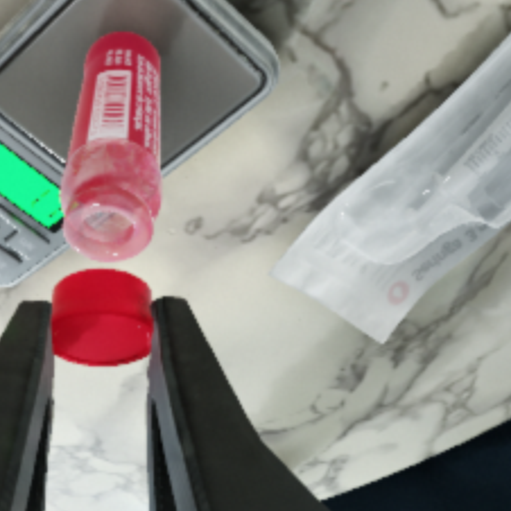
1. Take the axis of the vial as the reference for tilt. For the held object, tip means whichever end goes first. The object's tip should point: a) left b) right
b
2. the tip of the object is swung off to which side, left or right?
left
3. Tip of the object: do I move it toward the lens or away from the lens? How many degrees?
Away from the lens, 8°
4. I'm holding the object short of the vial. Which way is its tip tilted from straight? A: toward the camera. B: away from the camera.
A
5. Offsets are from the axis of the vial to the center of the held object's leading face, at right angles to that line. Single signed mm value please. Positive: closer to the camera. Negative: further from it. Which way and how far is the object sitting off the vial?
-3
